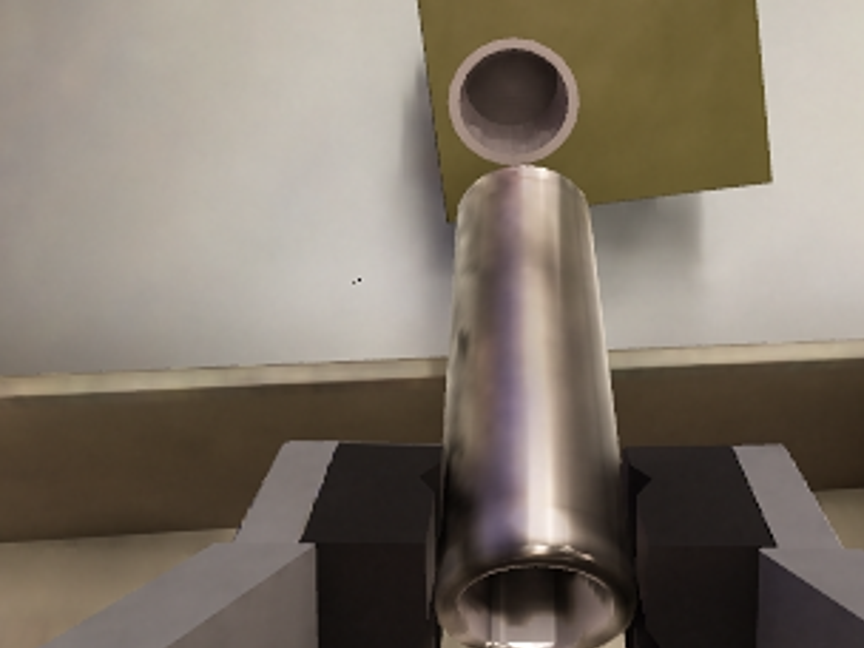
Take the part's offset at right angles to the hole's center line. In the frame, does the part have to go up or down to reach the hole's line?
It has to go up in the frame.

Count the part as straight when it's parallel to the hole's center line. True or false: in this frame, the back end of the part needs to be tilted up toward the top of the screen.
True
